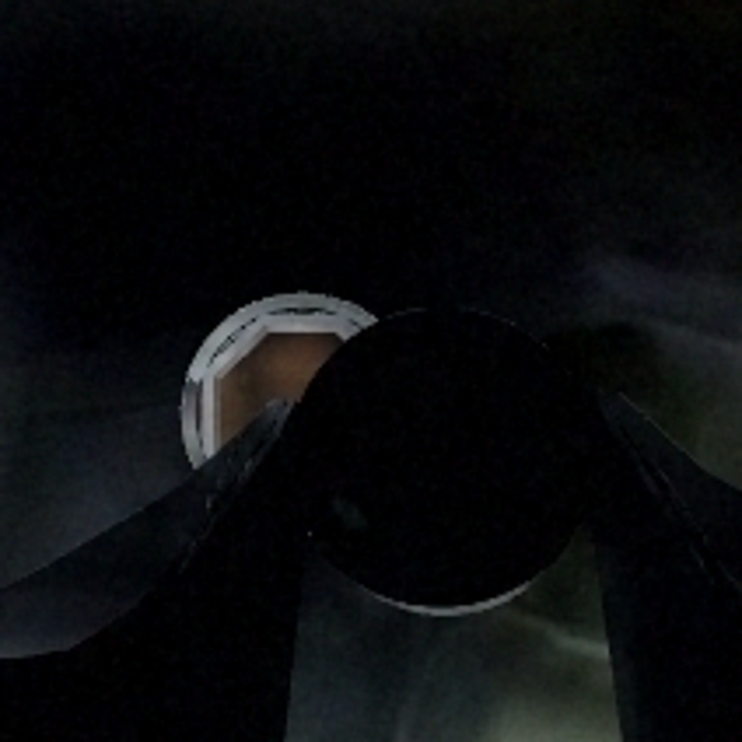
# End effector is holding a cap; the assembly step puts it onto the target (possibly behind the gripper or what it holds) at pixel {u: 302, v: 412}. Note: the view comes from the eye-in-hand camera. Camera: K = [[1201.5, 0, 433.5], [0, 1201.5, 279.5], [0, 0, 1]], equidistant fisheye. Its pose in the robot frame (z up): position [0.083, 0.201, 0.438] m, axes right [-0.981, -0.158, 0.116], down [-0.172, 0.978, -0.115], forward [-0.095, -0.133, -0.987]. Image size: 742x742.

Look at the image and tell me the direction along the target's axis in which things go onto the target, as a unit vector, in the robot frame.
[0.00, 0.00, -1.00]
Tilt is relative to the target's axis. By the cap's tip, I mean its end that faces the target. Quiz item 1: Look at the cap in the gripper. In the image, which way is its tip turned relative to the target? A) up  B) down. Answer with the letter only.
B
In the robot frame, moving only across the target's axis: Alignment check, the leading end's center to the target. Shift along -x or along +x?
+x
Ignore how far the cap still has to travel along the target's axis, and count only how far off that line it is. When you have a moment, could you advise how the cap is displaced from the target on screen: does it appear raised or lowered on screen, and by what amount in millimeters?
Lowered, 8 mm
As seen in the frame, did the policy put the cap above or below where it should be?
Below
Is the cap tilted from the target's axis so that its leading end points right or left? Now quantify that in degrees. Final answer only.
9° right
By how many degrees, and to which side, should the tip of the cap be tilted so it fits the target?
9° to the left
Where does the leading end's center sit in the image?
x=445, y=475
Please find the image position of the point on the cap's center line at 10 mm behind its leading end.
x=443, y=464
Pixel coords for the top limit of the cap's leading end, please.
x=446, y=341
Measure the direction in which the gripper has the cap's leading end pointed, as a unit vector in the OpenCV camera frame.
[0.04, 0.31, 0.95]
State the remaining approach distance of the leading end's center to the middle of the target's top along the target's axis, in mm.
Hard to tell when looking along the axis: roughly 10 to 28 mm. A look from the side would help.
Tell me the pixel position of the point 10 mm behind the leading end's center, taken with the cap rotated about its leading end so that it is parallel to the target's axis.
x=455, y=479
